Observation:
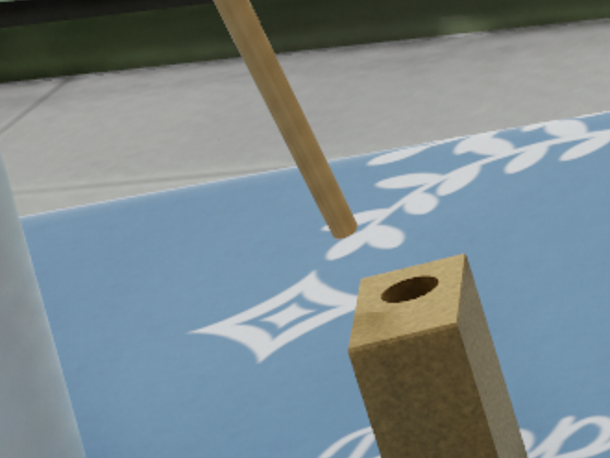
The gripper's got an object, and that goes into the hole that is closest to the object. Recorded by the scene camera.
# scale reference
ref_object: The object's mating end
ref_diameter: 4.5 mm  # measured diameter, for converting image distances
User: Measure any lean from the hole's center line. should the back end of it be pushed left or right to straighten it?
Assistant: right
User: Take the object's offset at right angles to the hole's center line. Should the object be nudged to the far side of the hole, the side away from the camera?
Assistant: Yes
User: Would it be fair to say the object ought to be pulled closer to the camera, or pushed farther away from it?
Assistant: pushed
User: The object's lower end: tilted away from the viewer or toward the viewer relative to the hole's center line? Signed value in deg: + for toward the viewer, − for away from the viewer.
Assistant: -2
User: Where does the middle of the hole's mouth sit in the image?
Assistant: [409, 289]
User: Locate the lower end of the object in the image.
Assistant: [346, 233]
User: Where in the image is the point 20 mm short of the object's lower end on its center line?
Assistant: [291, 121]
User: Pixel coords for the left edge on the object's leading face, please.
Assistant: [334, 239]
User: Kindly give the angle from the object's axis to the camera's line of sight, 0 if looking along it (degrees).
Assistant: 68
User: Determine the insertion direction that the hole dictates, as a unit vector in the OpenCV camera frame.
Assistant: [0.28, 0.90, 0.34]
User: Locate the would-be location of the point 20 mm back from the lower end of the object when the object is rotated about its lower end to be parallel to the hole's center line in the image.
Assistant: [308, 113]
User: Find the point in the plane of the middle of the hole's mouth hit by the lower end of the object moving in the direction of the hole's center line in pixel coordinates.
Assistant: [370, 308]
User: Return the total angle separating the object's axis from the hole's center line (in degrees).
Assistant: 9
